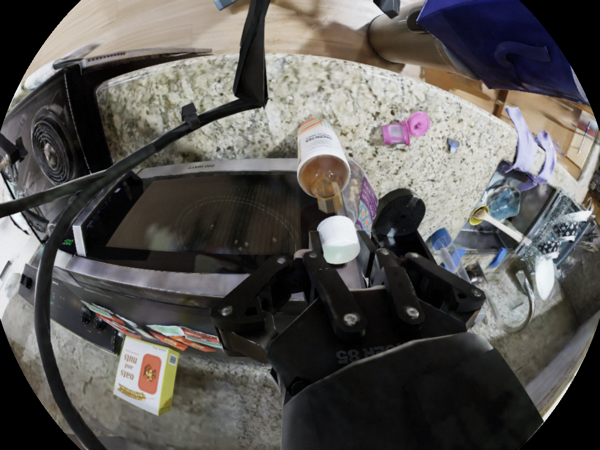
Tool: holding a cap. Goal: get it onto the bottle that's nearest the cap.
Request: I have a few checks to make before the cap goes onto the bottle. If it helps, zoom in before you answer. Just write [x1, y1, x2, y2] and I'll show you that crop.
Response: [280, 150, 420, 290]
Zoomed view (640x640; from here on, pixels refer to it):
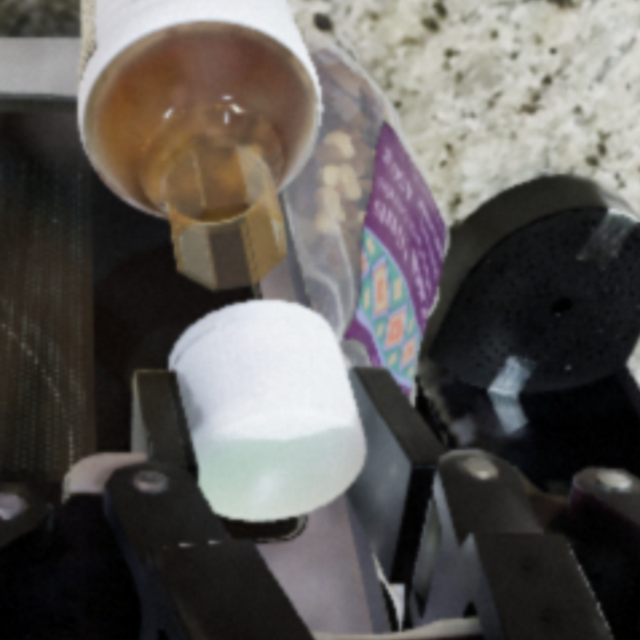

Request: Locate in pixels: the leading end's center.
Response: (252, 361)

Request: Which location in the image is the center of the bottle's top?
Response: (230, 246)

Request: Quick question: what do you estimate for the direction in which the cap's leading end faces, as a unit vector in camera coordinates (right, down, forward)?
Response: [-0.01, -0.73, 0.69]

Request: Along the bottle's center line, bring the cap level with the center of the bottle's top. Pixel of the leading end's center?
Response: (223, 215)

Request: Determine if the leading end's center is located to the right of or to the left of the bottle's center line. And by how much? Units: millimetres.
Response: 0 mm

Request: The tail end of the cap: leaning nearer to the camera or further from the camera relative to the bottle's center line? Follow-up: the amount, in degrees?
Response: 3° further

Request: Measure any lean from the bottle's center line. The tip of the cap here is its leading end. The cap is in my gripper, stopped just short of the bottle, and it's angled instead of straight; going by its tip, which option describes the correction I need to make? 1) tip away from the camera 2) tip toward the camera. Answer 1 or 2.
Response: 1

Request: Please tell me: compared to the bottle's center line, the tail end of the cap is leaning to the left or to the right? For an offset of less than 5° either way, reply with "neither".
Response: neither

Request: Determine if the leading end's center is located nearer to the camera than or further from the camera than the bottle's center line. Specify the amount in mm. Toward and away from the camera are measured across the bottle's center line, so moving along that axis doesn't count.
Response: 8 mm nearer

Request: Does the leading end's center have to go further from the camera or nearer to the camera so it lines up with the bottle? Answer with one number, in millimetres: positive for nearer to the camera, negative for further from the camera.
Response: -8
